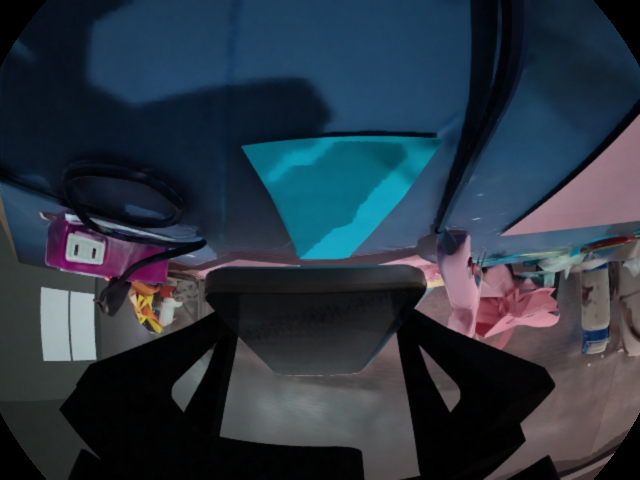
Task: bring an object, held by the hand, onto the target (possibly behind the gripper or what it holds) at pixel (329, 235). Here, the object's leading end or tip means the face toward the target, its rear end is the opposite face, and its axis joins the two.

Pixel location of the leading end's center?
(317, 341)
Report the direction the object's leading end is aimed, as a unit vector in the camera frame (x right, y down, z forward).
[-0.02, -0.77, 0.64]
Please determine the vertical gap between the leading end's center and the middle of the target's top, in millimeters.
66.0
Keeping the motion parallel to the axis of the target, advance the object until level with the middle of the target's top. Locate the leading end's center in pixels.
(316, 235)
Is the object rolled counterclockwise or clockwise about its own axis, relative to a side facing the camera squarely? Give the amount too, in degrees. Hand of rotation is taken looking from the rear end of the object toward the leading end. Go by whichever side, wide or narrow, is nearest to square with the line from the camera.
0 degrees
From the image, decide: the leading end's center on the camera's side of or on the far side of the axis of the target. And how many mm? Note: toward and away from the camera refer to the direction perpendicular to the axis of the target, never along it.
Hard to tell from this view: probably between 7.0 mm to the camera's side and 5.0 mm to the far side. A closer look or another angle would help.
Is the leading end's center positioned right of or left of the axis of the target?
left
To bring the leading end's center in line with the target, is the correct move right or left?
right
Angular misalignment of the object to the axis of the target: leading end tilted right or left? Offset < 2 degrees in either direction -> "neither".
neither
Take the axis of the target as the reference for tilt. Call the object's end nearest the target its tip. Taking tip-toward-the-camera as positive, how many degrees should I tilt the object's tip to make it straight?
27 degrees
